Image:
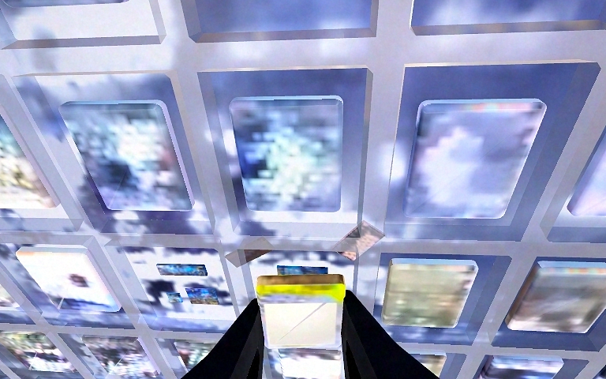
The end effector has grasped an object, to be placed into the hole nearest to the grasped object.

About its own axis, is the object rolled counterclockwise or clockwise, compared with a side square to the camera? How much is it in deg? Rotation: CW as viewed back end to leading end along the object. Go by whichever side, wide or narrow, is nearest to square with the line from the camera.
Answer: counterclockwise, 1°
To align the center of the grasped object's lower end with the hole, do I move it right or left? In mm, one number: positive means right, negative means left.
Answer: -0.5
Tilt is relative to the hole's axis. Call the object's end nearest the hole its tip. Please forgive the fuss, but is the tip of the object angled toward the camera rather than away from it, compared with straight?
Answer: No
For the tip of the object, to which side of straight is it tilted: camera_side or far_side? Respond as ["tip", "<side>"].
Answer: ["tip", "far_side"]
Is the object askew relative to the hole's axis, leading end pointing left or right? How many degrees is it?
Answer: left, 5°
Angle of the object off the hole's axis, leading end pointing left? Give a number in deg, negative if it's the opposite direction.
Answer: 5
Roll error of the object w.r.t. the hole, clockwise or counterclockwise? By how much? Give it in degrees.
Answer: clockwise, 1°
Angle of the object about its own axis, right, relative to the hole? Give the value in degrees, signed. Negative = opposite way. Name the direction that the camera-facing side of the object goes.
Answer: 1
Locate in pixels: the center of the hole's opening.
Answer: [301, 299]
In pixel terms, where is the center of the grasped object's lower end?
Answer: [301, 306]
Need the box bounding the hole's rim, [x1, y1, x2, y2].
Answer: [236, 248, 359, 340]
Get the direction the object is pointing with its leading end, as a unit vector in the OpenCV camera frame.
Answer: [0.00, -0.56, 0.83]
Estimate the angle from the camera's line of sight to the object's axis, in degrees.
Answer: 54°
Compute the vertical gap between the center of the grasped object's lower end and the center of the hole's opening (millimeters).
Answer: 3.2 mm
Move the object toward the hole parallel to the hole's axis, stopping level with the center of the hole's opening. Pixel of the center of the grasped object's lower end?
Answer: [302, 298]
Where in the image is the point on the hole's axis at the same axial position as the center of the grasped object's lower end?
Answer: [300, 307]
